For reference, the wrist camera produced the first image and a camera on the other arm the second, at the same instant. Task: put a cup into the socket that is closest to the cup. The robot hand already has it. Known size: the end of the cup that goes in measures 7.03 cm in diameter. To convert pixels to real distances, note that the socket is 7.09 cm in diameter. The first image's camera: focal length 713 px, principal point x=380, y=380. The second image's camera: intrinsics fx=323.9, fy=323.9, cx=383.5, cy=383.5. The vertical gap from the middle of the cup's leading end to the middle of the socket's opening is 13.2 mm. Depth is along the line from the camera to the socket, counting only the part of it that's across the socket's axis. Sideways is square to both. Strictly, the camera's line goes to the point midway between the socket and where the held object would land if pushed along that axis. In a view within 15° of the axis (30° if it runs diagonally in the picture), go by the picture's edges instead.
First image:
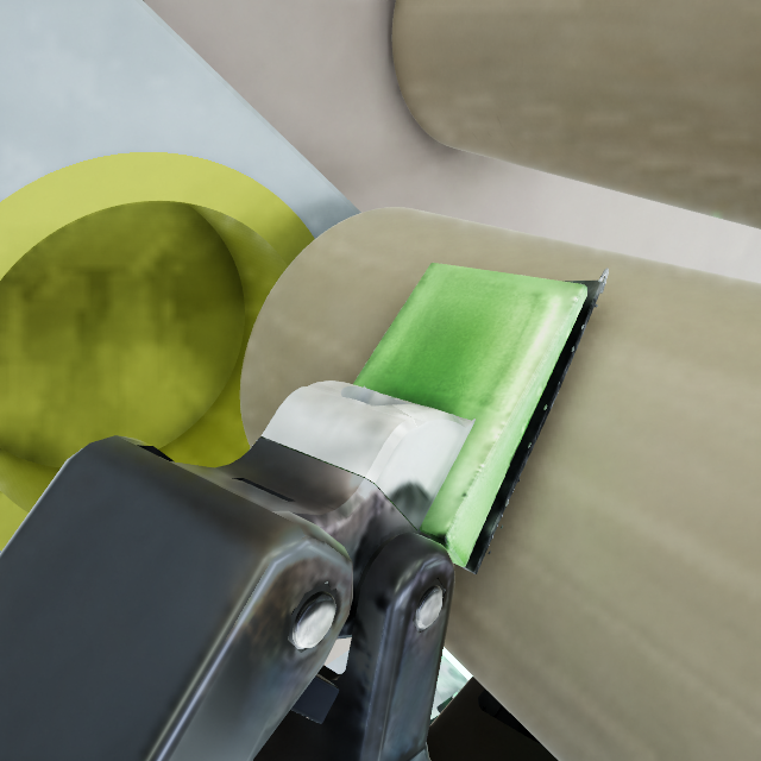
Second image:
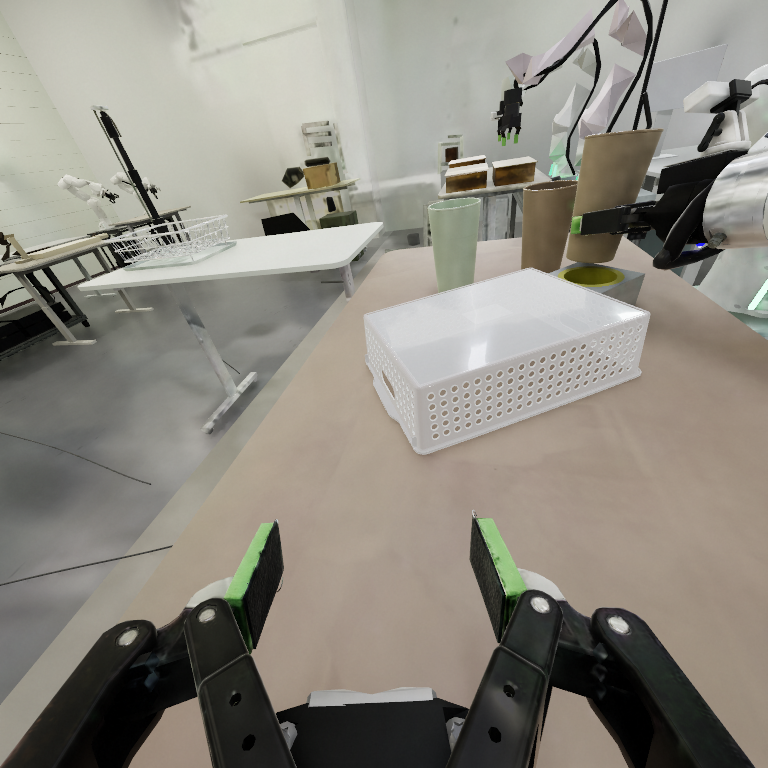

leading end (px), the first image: x=363, y=355
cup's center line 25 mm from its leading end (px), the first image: x=446, y=399
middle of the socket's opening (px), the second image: x=589, y=275
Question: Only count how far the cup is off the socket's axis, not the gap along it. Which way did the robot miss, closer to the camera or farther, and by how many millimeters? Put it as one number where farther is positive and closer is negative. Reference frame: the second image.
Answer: +40.3 mm
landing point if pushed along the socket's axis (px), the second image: x=587, y=267
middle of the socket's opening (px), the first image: x=162, y=379
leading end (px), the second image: x=588, y=258
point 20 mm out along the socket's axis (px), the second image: x=592, y=262
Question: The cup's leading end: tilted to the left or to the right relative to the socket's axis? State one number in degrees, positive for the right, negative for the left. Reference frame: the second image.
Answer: -2.6
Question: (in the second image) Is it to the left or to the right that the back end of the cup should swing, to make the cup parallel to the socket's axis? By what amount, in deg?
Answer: 2.6 degrees left
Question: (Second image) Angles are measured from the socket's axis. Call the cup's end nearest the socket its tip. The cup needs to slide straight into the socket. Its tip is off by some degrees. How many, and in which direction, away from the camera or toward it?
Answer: 5.6 degrees, toward the camera.
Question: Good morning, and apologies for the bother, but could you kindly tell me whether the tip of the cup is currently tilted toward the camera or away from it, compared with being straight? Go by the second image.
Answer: Toward
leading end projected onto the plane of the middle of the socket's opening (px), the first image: x=330, y=337
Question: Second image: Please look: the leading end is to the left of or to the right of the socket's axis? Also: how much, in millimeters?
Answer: 6.4 mm left
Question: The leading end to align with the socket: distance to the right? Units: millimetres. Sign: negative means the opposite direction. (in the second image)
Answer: 6.4
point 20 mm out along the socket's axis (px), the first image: x=203, y=416
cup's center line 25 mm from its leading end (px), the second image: x=593, y=241
